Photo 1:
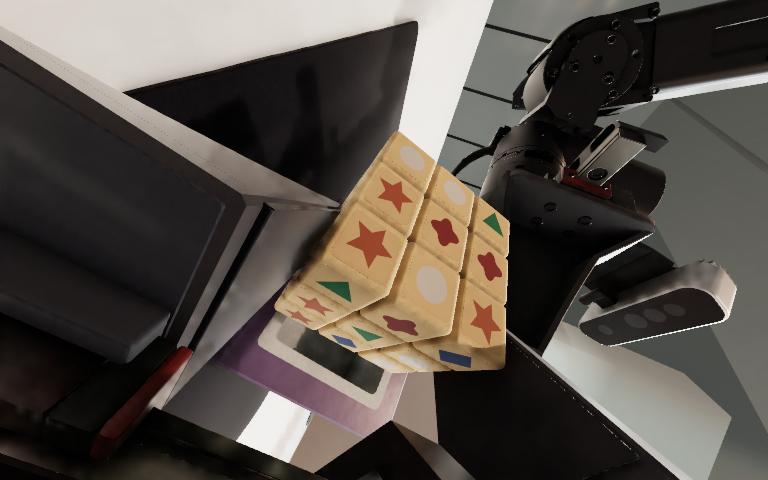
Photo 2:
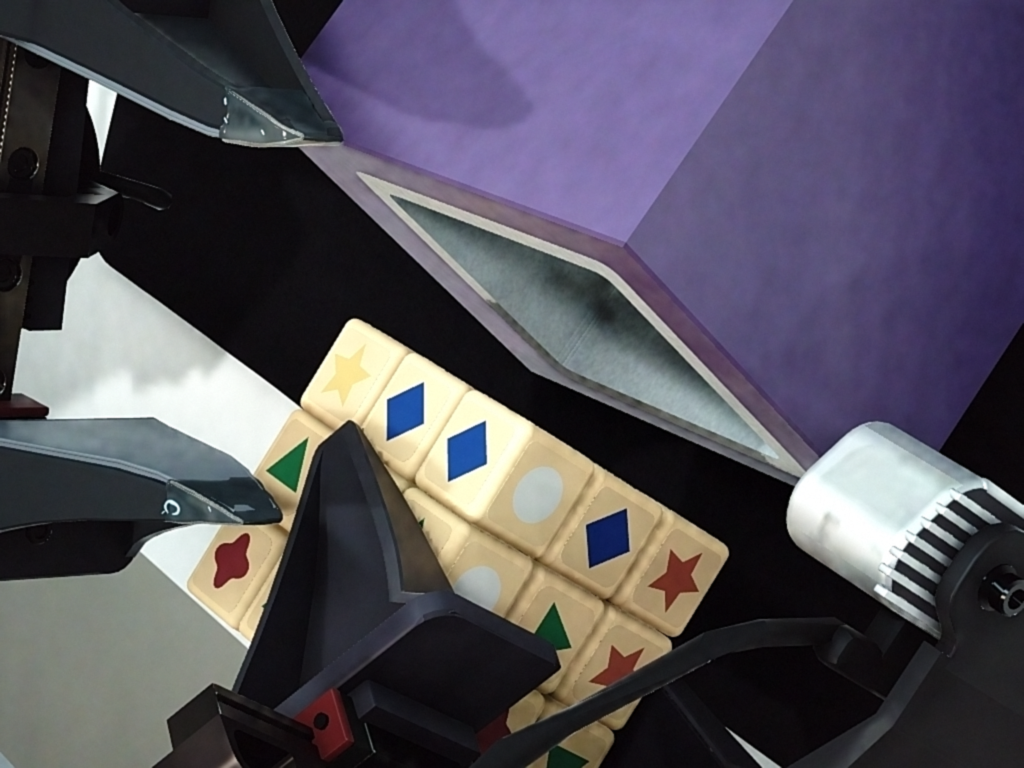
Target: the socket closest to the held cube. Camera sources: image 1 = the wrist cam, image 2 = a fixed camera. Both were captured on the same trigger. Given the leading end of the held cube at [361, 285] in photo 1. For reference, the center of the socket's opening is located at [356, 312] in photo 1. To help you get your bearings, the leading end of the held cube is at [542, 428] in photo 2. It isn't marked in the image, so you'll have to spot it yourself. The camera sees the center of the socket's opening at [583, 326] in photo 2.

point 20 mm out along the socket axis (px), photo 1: [378, 310]
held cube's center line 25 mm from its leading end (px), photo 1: [388, 267]
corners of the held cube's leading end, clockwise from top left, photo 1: [338, 211], [422, 269], [390, 373], [272, 309]
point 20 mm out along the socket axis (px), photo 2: [518, 419]
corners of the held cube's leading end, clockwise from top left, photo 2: [349, 311], [531, 420], [737, 547], [551, 435]
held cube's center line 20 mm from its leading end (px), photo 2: [483, 525]
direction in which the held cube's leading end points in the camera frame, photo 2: [0.52, -0.85, 0.01]
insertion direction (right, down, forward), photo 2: [0.56, -0.81, 0.17]
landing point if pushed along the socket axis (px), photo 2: [595, 352]
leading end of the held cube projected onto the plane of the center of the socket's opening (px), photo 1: [345, 289]
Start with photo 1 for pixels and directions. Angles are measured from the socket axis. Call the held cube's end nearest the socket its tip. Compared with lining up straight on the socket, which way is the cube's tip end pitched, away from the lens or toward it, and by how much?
Away from the lens, 4°
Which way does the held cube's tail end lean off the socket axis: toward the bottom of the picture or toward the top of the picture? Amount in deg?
up, 9°
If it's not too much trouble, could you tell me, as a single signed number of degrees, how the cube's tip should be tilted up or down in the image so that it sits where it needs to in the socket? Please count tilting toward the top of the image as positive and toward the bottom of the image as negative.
+9°
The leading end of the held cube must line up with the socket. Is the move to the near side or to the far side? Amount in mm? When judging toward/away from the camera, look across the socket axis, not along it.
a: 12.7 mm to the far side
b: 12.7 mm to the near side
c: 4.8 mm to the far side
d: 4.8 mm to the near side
c
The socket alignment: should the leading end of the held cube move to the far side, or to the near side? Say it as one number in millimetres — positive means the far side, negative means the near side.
+4.8
